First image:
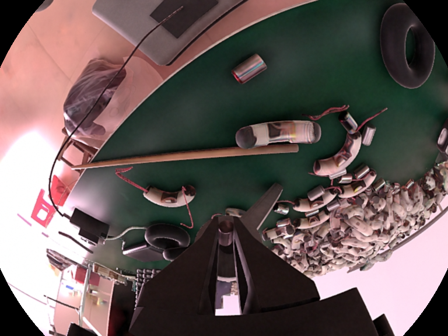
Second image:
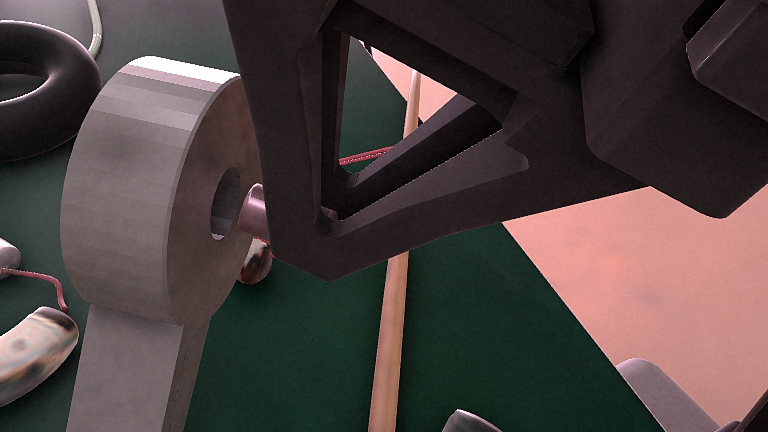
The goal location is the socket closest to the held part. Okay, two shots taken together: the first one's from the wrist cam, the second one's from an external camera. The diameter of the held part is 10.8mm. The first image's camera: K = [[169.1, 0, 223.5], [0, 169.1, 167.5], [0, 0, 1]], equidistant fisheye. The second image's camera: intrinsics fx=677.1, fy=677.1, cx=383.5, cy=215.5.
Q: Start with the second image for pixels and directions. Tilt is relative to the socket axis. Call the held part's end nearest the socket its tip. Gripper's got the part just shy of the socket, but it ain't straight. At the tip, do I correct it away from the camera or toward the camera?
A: Away
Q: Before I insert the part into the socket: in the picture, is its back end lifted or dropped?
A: Dropped
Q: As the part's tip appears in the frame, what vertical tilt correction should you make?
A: Tip tilted down
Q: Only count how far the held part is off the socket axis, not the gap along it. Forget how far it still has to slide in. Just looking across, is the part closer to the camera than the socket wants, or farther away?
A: farther away
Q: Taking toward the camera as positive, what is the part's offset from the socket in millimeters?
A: -4.0 mm
